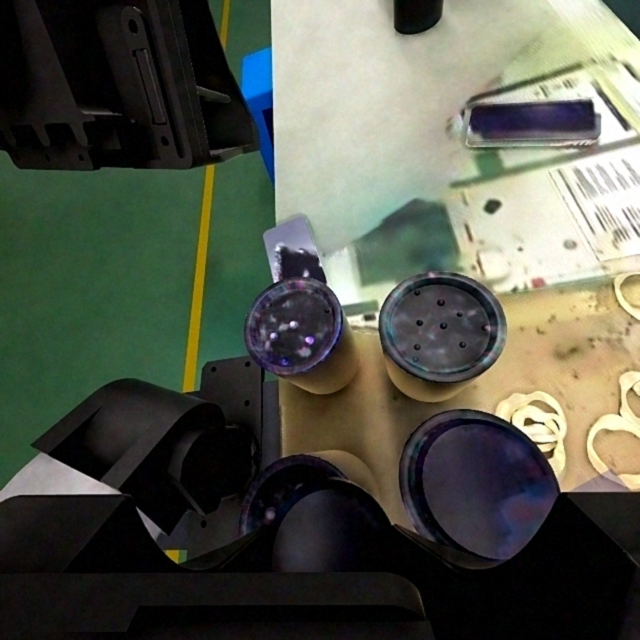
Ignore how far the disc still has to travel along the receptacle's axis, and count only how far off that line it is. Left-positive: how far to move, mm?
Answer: 19.1 mm

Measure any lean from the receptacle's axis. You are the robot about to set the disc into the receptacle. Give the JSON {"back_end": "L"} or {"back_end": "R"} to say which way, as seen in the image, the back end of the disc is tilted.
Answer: {"back_end": "R"}

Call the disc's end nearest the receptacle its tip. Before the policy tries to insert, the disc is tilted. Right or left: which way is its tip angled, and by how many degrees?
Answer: Left, 14 degrees

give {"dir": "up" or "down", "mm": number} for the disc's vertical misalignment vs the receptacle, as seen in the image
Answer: {"dir": "down", "mm": 2.9}
